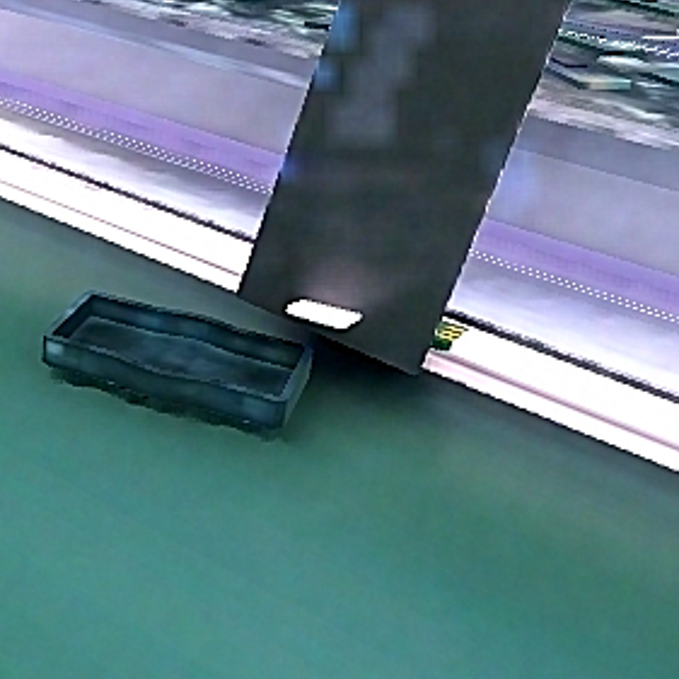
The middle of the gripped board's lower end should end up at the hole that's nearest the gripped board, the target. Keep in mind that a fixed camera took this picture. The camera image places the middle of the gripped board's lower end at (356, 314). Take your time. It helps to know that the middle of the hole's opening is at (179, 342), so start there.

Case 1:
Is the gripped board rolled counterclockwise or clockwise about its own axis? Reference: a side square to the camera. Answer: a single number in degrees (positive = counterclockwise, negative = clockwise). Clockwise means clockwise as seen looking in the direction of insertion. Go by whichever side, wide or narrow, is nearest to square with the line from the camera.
-16
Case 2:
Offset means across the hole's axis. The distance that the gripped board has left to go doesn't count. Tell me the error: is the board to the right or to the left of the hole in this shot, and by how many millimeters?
To the right, 23 millimeters
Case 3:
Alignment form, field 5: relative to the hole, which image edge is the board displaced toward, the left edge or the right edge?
Right edge
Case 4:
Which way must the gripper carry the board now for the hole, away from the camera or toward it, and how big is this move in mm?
Toward the camera, 11 mm.
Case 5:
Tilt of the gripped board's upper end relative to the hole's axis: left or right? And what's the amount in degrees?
3 degrees right
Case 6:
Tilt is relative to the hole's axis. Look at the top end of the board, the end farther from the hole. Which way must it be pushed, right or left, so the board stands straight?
Left
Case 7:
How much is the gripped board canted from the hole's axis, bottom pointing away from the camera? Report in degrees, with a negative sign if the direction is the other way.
-13
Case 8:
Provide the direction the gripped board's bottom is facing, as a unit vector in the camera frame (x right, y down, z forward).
[-0.17, 0.98, 0.14]
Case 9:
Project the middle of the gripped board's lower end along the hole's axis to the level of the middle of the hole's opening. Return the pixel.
(354, 327)
